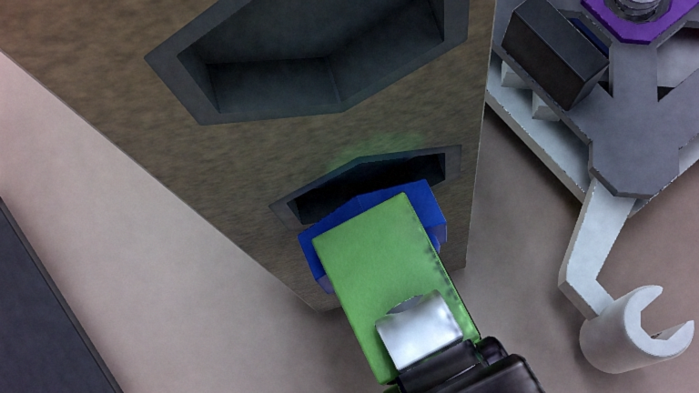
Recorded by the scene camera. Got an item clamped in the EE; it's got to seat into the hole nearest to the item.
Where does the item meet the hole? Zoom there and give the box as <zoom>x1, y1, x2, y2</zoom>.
<zoom>160, 20, 510, 370</zoom>
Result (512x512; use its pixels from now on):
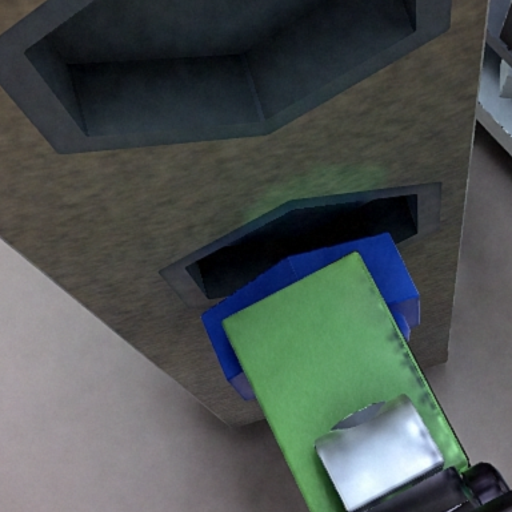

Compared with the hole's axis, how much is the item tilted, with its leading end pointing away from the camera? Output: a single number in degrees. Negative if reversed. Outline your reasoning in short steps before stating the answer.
If it were straight, the item would be seen about 75° from end-on
It's seen about 74° from end-on
Its tail end leans 75 - 74 = 1° toward the camera, so its leading end points away from the camera
=> 1

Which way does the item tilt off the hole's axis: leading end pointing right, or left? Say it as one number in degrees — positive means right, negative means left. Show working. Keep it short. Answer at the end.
Leading end at (300, 288)
10 mm back along its center line: (323, 340)
If it were straight, that would be at (317, 342)
The difference has a component of 6.9 px right
At about 5.89 px/mm, that's 6.9 / 5.89 = 1.2 mm
Its tail end leans asin(1.2 / 10) = 7° that way, so its leading end points left
=> -7

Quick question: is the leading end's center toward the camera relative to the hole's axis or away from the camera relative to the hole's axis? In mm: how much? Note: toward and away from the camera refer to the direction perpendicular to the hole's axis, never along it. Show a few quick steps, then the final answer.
Leading end at (300, 288), hole at (306, 249)
Gap along the axis ≈ 4.8 mm
Pushed straight in, it lands at (292, 263)
Its miss has a component of 8.8 px away from the camera
Scale that way ≈ 1.66 px/mm
Offset = 8.8 / 1.66 = 5.3 mm
=> away, 5.3 mm

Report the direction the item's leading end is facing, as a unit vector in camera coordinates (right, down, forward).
[-0.39, -0.87, 0.31]

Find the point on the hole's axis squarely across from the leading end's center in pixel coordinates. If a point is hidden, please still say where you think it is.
(315, 275)

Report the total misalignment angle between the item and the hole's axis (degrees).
7 degrees
